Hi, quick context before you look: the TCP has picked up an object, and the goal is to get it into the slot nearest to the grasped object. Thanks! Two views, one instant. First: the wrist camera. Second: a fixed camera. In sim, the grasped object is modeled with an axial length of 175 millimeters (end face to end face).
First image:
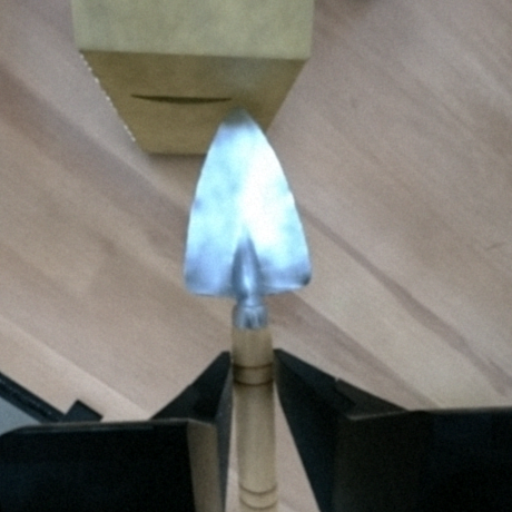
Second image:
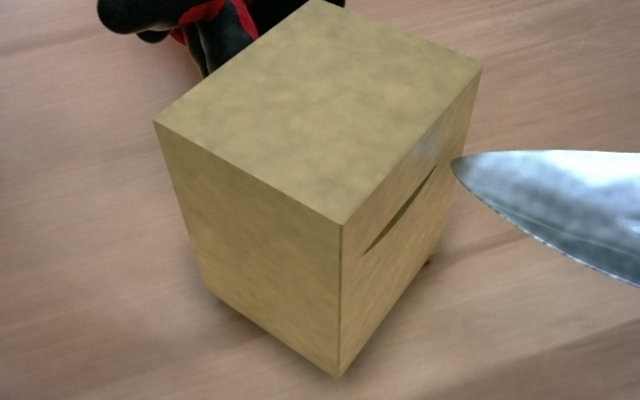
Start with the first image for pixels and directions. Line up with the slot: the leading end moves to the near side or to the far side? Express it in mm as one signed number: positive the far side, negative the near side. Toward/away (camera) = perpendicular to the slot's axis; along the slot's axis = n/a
2.9
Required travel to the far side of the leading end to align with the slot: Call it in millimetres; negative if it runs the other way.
2.9
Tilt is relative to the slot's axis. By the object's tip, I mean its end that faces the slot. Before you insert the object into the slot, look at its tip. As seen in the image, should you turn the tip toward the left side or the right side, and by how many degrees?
The right side, 3 degrees
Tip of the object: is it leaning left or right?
Left.
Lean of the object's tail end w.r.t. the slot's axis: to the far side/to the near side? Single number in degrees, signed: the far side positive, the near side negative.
-7
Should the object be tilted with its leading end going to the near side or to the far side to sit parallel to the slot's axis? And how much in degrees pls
near side, 7°
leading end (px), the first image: [237, 106]
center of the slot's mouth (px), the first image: [182, 100]
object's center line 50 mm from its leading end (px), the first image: [244, 236]
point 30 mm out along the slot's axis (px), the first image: [183, 181]
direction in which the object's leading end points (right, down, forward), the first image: [-0.06, -1.00, -0.07]
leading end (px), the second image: [450, 161]
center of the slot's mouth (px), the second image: [400, 212]
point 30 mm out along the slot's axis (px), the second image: [501, 265]
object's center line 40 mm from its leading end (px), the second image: [595, 207]
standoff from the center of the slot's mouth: 3.2 mm
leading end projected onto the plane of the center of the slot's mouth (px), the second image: [440, 157]
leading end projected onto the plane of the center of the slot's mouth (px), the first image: [238, 97]
